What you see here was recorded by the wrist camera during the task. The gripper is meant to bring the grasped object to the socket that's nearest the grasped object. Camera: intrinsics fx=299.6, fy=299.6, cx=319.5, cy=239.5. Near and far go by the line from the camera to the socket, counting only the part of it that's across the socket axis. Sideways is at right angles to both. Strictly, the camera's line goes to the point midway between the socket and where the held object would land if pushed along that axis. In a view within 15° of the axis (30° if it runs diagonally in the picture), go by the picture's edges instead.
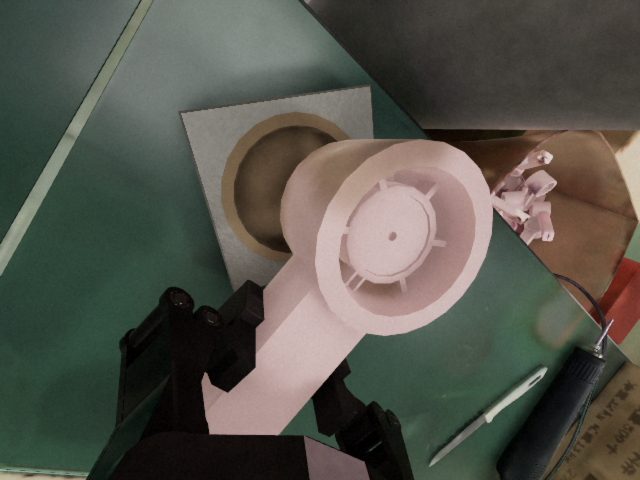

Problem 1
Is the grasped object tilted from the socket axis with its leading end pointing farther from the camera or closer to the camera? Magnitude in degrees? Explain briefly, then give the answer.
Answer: Leading end at x=347, y=211
30 mm back along its center line: x=381, y=230
If it were straight, that would be at x=385, y=232
The difference has a component of 3.8 px closer to the camera
At about 2.26 px/mm, that's 3.8 / 2.26 = 1.7 mm
Its tail end leans asin(1.7 / 30) = 3° that way, so its leading end points farther from the camera
=> 3° farther
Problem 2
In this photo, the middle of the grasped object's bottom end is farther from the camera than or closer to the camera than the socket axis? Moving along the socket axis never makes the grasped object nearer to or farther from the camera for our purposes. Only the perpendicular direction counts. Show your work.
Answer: Leading end at x=347, y=211, socket at x=299, y=193
Gap along the axis ≈ 30.0 mm
Pushed straight in, it lands at x=321, y=197
Its miss has a component of 21.2 px farther from the camera
Scale that way ≈ 1.78 px/mm
Offset = 21.2 / 1.78 = 11.9 mm
=> Farther
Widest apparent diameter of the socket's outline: 130 px
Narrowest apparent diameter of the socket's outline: 121 px
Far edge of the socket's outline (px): x=347, y=220
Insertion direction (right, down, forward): [-0.37, -0.33, 0.87]
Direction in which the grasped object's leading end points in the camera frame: [-0.32, -0.30, 0.90]
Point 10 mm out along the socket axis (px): x=306, y=197
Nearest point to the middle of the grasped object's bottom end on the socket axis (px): x=321, y=207
